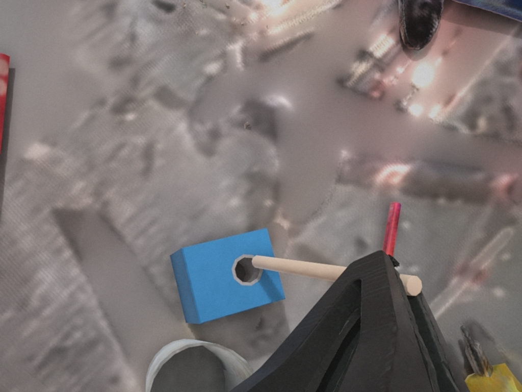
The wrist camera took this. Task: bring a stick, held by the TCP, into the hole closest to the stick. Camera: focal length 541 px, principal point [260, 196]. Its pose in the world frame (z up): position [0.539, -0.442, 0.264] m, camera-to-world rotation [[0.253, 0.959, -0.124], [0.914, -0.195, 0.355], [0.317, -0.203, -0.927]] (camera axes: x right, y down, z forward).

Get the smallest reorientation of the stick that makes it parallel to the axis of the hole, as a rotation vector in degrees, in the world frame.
[4, -10, 0]
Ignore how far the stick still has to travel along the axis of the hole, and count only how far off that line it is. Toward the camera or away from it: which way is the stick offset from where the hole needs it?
Away
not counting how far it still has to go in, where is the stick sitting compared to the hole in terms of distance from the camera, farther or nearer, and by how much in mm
farther, 2.9 mm
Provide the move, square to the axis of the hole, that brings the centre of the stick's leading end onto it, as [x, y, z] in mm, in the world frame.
[2.2, -2.9, 0.0]
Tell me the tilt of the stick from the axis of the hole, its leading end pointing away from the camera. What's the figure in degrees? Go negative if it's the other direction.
-4
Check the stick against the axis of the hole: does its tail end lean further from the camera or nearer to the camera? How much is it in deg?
4° further
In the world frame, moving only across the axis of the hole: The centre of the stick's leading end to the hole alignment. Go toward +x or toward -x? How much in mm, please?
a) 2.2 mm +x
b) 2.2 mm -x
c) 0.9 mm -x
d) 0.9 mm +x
a
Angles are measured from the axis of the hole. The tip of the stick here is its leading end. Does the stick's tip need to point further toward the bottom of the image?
Yes
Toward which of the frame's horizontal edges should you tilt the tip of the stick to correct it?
Toward the bottom edge
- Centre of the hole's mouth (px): [247, 269]
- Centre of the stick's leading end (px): [257, 261]
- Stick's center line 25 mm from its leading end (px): [286, 266]
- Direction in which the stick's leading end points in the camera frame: [-0.42, 0.05, 0.91]
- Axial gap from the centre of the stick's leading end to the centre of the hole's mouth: 5.4 mm
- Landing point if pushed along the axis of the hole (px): [252, 262]
